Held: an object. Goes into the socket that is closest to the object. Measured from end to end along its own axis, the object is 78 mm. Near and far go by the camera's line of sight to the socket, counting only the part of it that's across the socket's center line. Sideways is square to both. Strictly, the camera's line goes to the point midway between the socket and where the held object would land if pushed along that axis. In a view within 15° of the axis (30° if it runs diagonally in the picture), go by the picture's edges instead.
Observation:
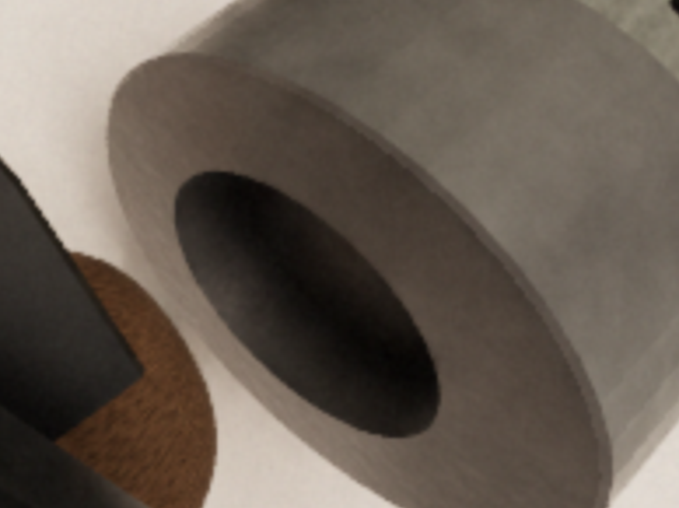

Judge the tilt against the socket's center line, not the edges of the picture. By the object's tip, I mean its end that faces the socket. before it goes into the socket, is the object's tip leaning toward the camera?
yes

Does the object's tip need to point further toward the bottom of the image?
No

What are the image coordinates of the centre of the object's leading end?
(173, 335)

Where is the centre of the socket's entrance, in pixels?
(285, 305)

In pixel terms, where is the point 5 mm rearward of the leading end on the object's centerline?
(146, 352)

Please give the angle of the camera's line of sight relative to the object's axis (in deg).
79°

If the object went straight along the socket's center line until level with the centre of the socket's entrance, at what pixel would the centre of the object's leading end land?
(258, 263)

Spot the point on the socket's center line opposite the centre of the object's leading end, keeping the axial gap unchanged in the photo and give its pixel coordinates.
(202, 378)

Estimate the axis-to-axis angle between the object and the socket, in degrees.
9°
